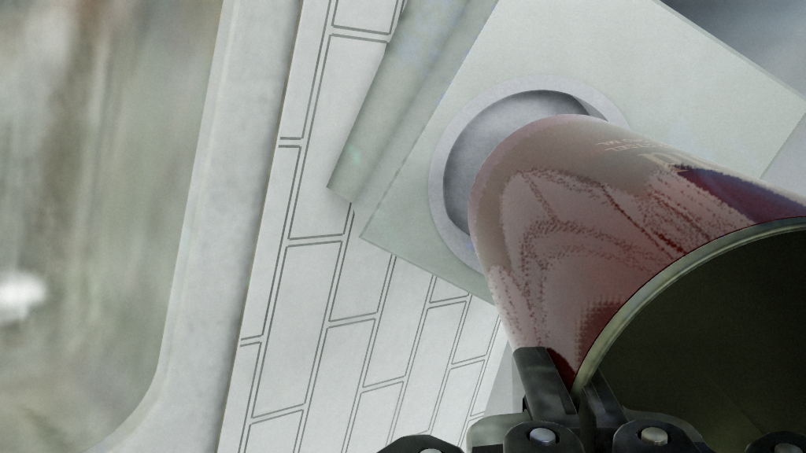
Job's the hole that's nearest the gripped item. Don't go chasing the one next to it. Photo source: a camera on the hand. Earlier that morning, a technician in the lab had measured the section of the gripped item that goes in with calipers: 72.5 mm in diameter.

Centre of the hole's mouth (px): [535, 183]
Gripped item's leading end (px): [559, 206]
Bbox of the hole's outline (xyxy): [442, 89, 624, 270]
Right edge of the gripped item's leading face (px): [650, 203]
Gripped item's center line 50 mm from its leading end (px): [610, 257]
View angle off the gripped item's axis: 25.7°
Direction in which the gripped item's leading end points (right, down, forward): [-0.12, -0.34, 0.93]
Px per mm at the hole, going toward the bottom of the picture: 2.5
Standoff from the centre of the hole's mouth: 24 mm
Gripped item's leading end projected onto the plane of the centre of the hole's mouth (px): [541, 188]
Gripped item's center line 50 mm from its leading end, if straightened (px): [608, 254]
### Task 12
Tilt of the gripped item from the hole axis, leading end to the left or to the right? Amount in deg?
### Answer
Left, 0.8°
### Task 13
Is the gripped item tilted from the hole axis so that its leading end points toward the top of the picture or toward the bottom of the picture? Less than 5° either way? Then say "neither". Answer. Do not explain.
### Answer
neither
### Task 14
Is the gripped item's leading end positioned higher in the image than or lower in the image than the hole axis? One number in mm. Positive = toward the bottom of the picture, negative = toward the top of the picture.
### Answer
2
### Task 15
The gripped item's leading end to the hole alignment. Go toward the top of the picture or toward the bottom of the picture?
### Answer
Up
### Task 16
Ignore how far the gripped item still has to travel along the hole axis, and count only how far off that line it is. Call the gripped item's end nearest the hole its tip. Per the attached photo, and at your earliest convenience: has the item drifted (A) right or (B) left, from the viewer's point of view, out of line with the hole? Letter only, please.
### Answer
A
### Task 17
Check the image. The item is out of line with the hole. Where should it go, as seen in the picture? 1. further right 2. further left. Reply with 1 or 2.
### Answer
2
